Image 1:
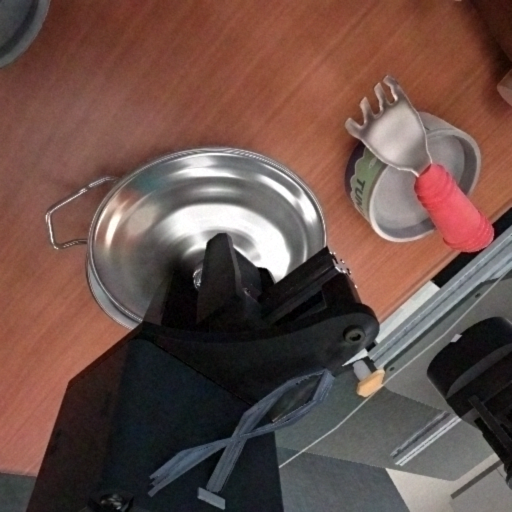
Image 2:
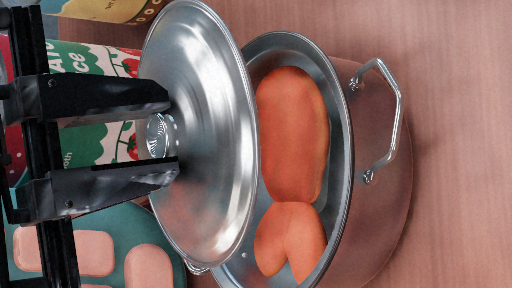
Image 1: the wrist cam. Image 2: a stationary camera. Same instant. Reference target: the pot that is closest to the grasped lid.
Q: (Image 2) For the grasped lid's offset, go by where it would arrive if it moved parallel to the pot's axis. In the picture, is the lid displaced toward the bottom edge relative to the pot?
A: No

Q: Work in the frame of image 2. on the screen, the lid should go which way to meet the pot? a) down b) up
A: a

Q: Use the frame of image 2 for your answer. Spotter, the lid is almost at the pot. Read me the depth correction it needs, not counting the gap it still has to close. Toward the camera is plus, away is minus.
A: +16.6 mm

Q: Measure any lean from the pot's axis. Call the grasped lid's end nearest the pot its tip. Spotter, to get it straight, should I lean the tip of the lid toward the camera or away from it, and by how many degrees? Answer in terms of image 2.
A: Away from the camera, 5°

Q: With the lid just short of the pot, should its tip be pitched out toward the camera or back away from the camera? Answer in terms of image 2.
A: Back away from the camera

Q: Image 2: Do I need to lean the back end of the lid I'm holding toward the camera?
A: Yes.

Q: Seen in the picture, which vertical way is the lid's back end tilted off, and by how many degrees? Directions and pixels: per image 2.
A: Down, 10°

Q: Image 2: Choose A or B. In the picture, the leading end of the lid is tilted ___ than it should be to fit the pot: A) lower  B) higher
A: B
